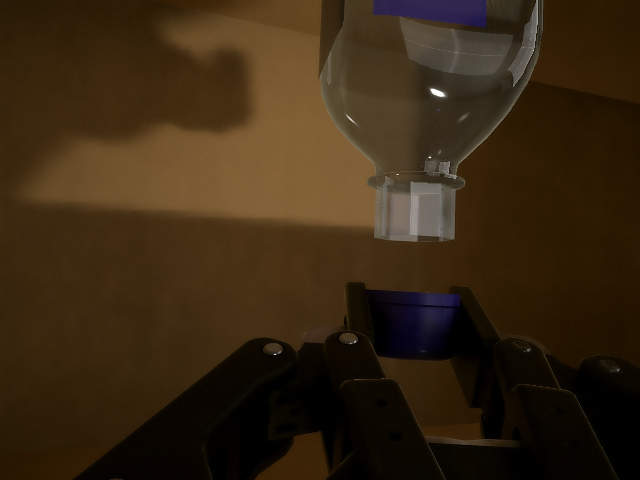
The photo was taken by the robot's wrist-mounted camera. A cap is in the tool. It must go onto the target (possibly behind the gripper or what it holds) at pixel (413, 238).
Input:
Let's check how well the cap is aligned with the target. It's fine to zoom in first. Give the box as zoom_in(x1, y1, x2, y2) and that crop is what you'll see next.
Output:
zoom_in(320, 170, 530, 380)
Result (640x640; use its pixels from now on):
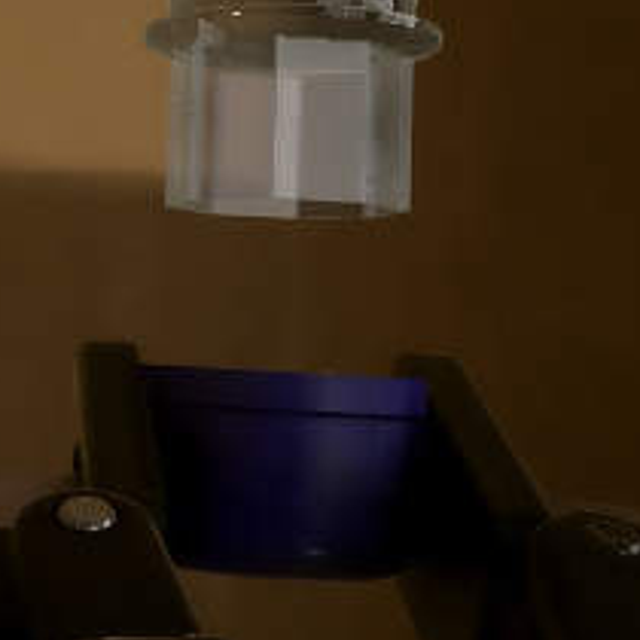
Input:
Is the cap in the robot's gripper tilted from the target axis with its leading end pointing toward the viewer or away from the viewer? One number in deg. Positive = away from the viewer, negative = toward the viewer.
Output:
1
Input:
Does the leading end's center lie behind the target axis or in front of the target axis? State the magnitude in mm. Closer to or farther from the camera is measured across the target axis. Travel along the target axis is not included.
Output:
Can't tell exactly from this view: probably between 4 mm in front and 12 mm behind. I'd look again from closer, or from another side.
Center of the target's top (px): [284, 209]
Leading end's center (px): [275, 371]
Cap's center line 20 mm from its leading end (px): [267, 565]
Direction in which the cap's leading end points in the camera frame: [0.06, -0.99, 0.09]
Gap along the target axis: 17 mm
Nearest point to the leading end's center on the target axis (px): [279, 371]
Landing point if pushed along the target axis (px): [280, 207]
